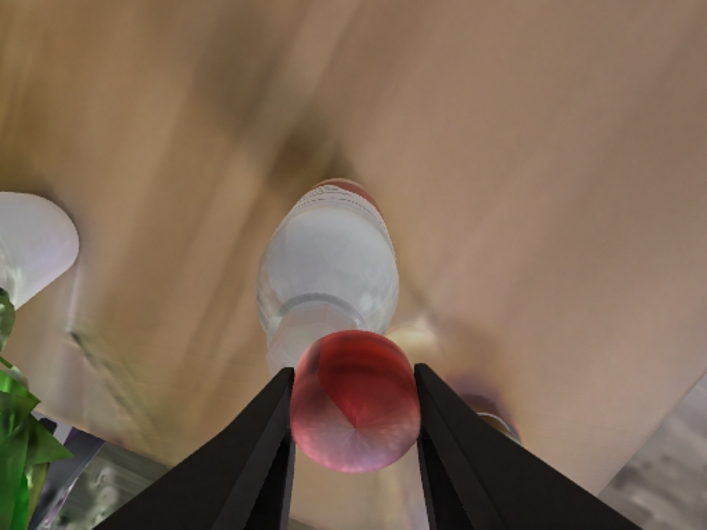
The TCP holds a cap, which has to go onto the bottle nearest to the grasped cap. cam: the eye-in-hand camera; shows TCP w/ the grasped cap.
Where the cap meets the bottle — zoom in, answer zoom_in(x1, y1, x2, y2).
zoom_in(170, 220, 480, 530)
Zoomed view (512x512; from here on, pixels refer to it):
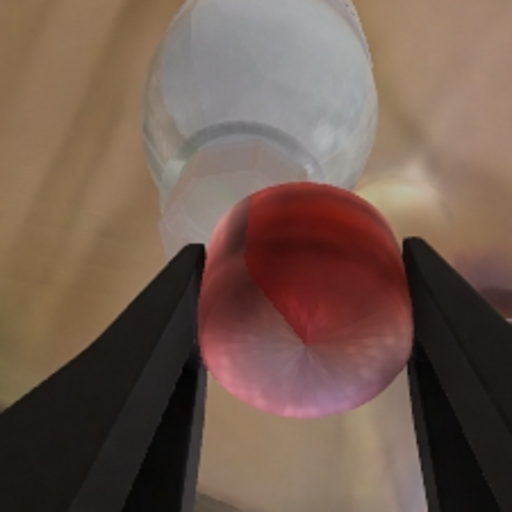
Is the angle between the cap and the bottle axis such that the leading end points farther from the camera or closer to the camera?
Closer
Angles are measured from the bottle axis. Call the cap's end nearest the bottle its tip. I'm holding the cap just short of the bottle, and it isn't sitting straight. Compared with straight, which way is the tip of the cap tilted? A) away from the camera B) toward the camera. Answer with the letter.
B
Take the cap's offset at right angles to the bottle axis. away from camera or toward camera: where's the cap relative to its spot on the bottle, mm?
away from camera, 1.0 mm
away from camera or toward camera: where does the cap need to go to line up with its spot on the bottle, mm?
toward camera, 1.0 mm
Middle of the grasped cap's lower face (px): (304, 265)
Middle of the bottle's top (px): (236, 241)
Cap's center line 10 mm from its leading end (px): (305, 309)
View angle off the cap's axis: 40 degrees
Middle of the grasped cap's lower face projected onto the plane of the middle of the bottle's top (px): (304, 251)
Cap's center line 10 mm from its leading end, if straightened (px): (304, 301)
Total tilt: 8 degrees
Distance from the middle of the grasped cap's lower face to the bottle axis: 11.6 mm
